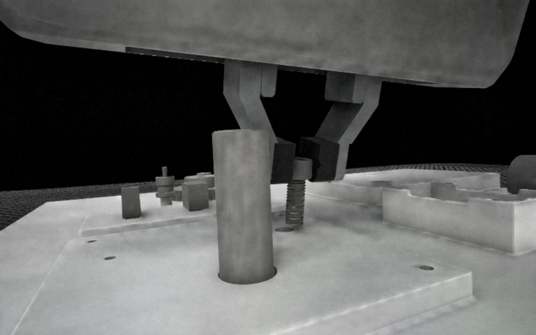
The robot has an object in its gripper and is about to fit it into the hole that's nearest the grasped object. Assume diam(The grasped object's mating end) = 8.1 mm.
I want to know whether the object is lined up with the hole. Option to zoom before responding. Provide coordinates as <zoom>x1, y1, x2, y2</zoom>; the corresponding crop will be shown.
<zoom>240, 140, 340, 240</zoom>
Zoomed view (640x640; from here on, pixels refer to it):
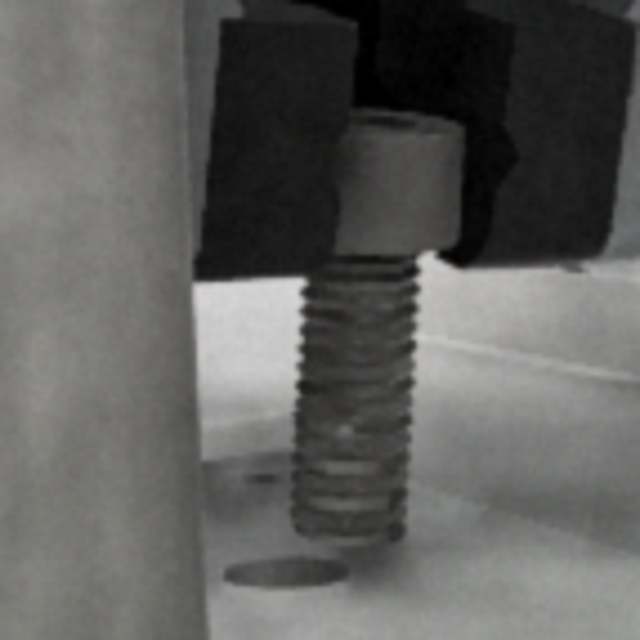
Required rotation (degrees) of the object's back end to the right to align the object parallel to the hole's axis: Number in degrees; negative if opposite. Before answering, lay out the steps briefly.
Bottom at (347, 527)
20 mm back along its center line: (362, 243)
If it were straight, that would be at (335, 239)
The difference has a component of 26.0 px to the right
At about 14.74 px/mm, that's 26.0 / 14.74 = 1.8 mm
Its back end leans asin(1.8 / 20) = 5° that way, so its bottom points to the left
So: -5
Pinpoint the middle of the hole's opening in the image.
(286, 570)
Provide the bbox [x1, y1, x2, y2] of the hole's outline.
[223, 555, 350, 587]
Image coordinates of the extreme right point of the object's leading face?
(406, 531)
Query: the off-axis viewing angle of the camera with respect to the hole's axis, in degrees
76 deg
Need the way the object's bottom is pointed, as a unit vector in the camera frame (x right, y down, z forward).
[-0.04, 0.99, 0.15]
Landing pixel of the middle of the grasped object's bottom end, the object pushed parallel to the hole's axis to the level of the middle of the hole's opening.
(348, 569)
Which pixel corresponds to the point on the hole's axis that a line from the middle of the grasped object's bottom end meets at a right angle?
(285, 529)
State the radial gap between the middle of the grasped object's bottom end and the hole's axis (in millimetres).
4.3 mm
